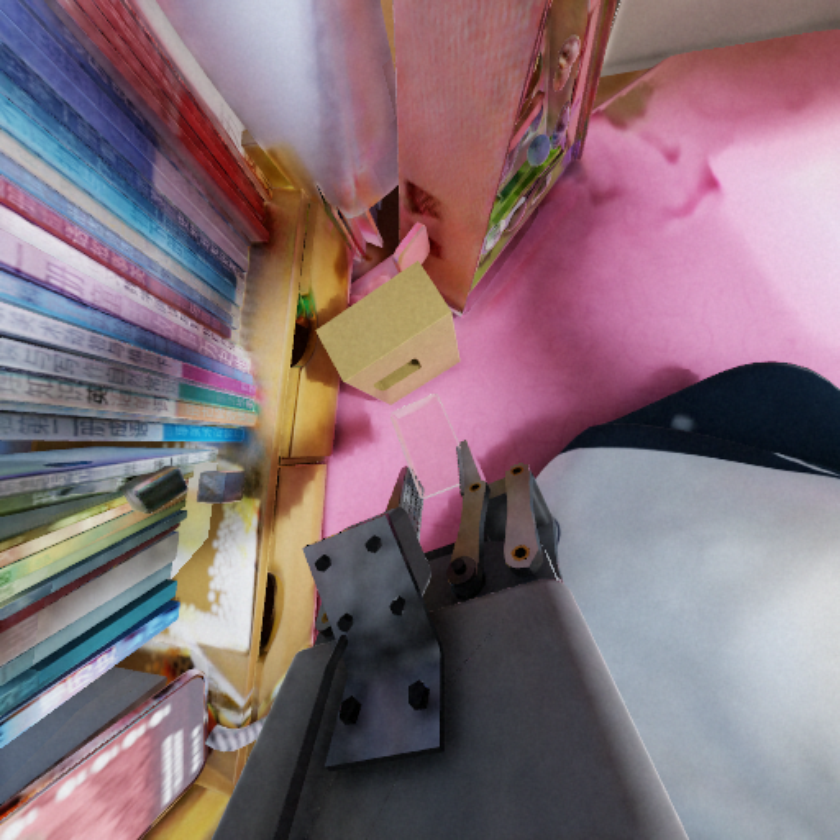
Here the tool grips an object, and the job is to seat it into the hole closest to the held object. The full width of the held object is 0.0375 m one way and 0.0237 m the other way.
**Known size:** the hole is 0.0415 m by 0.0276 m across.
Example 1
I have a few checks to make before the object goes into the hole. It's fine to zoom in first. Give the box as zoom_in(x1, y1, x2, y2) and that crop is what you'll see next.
zoom_in(270, 280, 500, 510)
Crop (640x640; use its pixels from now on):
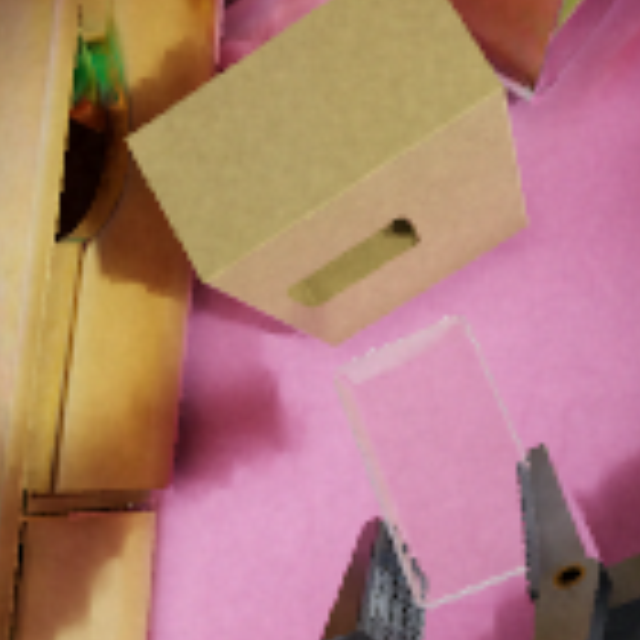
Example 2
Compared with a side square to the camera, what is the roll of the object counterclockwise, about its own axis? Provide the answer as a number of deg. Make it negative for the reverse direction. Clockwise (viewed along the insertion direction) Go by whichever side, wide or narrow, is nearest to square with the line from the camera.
5
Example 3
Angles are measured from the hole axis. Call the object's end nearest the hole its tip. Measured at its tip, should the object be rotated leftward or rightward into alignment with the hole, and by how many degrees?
Leftward, 8°
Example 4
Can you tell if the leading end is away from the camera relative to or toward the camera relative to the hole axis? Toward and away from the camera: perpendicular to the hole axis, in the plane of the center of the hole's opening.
Toward
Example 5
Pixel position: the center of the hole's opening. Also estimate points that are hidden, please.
[355, 265]
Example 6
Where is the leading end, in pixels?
[402, 348]
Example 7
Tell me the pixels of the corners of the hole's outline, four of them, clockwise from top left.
[280, 292], [405, 213], [423, 240], [311, 311]
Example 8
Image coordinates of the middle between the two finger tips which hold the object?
[472, 526]
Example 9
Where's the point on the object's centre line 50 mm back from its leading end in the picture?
[474, 530]
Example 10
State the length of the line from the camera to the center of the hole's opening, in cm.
24.4 cm
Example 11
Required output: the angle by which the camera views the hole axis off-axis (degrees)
70°
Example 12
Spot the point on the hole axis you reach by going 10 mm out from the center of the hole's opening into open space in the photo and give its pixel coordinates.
[372, 293]
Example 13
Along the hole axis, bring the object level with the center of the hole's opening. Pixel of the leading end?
[339, 241]
